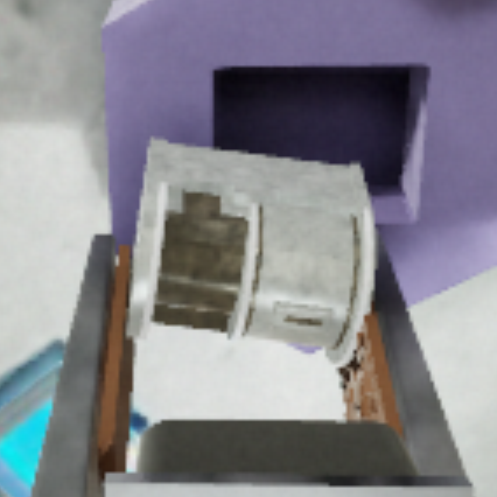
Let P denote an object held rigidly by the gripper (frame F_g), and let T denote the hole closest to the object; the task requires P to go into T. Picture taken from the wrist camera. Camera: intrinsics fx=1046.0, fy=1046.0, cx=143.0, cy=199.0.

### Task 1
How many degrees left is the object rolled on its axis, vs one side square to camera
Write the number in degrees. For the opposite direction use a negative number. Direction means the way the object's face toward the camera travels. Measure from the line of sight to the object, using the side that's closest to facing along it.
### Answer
-12.9
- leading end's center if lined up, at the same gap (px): (319, 157)
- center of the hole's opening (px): (316, 146)
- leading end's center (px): (241, 218)
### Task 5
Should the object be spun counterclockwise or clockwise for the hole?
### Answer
Counterclockwise
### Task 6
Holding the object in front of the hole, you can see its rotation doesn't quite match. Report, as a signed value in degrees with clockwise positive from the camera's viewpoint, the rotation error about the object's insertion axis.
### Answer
+9.0 degrees
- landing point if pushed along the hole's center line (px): (240, 205)
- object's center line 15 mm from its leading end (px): (244, 267)
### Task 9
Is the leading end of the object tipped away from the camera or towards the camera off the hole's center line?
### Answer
towards
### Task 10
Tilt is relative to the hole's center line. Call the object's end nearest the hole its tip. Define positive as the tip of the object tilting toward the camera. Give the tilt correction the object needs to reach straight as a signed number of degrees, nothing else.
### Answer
-9.2
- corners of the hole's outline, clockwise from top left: (212, 66), (430, 64), (416, 223), (212, 222)
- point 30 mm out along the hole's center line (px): (334, 212)
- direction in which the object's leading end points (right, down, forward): [0.05, -0.53, 0.85]
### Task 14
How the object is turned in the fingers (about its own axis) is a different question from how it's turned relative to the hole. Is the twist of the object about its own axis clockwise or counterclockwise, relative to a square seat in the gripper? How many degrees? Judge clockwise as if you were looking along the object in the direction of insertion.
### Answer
8.8 degrees clockwise
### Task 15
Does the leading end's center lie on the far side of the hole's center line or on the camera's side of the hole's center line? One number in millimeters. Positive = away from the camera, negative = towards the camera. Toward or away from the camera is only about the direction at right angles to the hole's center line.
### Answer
9
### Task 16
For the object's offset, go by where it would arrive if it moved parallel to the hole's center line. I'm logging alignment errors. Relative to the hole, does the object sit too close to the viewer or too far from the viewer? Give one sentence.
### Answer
It sits too far from the viewer.
